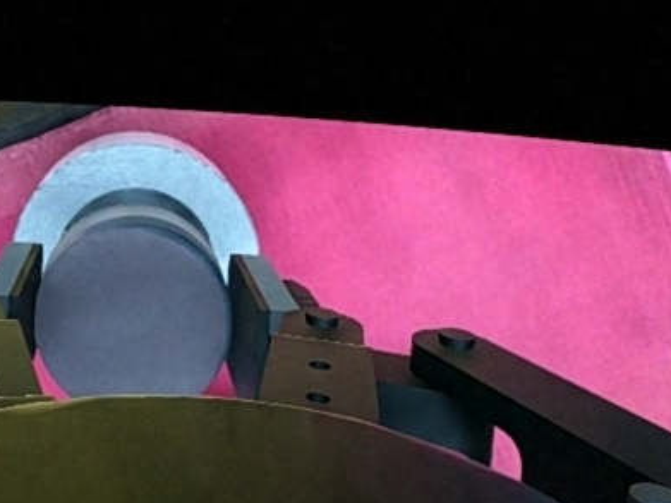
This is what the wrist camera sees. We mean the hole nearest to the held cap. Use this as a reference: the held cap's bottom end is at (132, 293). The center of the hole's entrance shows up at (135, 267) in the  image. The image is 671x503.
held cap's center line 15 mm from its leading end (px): (133, 316)
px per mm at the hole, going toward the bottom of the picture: 3.9
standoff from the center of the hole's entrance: 30.6 mm
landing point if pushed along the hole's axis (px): (132, 257)
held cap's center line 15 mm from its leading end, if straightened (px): (132, 316)

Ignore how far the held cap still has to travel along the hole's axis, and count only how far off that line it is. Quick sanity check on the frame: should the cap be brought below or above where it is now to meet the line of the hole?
Below

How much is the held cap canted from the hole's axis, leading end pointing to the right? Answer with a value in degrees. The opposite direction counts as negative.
0
